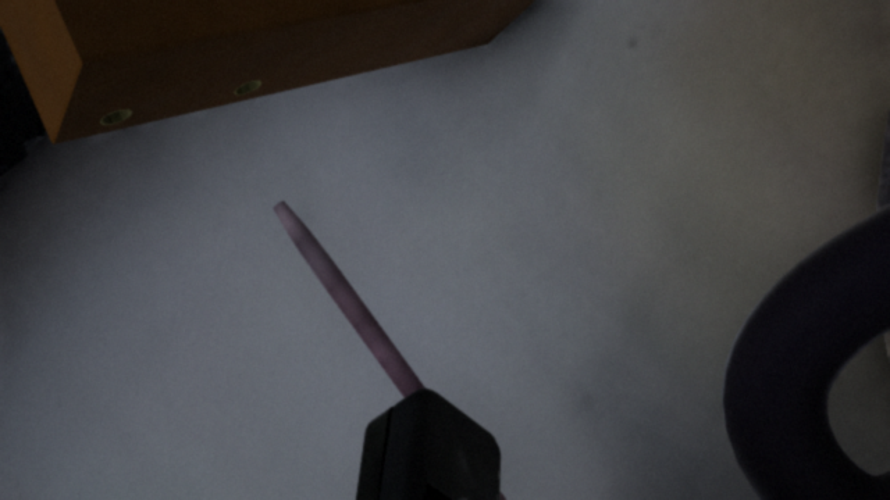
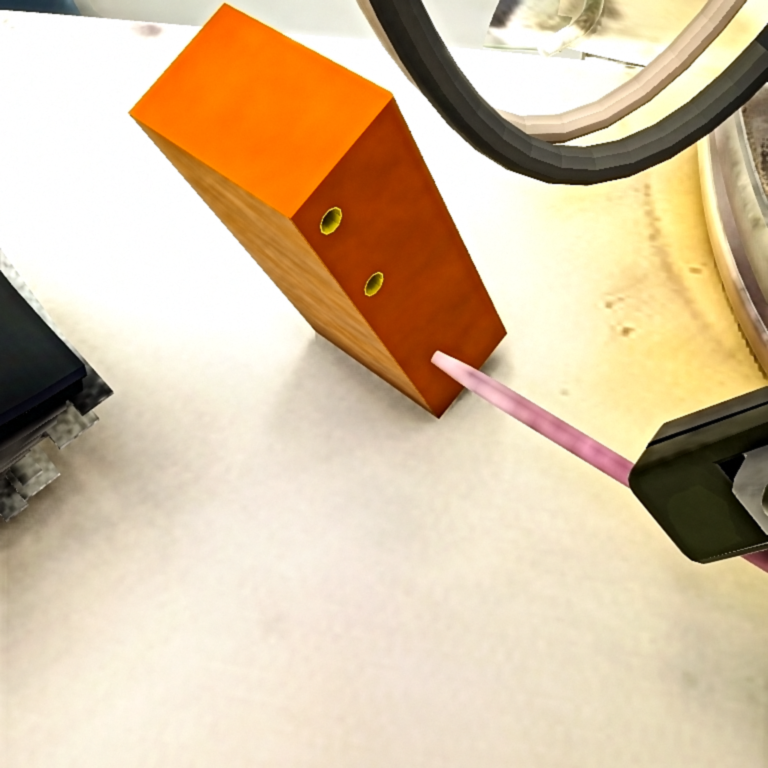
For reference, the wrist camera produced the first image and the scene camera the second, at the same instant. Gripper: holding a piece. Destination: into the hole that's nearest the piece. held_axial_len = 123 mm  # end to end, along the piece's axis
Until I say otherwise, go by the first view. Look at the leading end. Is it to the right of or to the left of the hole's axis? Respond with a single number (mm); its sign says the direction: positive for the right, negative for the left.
-3.9

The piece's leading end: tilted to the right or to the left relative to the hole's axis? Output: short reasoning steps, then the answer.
Leading end at (278, 204)
30 mm back along its center line: (370, 332)
If it were straight, that would be at (344, 347)
The difference has a component of 30.7 px to the right
At about 5.36 px/mm, that's 30.7 / 5.36 = 5.7 mm
Its rear end leans asin(5.7 / 30) = 11° that way, so its leading end points to the left
=> Left

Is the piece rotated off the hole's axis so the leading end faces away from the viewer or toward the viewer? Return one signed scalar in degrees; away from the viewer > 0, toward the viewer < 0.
-1

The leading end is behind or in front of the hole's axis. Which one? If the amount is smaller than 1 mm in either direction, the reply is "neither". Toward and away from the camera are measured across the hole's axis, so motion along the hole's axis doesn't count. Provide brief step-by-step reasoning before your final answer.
The first view: leading end at (278, 204), hole at (247, 87)
The second view: leading end at (434, 356), hole at (374, 284)
Let g be the gap along the axis, d the offset away from the first view's camera, and s the offset to the right in the first view
s ≈ -3.9 mm
In the first view it looks 22.1 mm out along the axis: 0.94 g + 0.33 d = 22.1
In the second view it looks 5.2 mm across the axis (down is positive): 0.96 d - 0.27 s = 5.2
Solving: g = 22.0 mm, d = 4.3 mm
=> Behind
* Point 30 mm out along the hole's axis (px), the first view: (313, 231)
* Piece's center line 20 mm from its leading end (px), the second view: (522, 409)
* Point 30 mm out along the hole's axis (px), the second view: (486, 358)
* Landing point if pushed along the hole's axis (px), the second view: (354, 301)
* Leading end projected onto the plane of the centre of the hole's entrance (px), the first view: (231, 102)

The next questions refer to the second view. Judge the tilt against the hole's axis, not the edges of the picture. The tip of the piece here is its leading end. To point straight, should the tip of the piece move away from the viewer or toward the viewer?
away

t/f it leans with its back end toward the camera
false
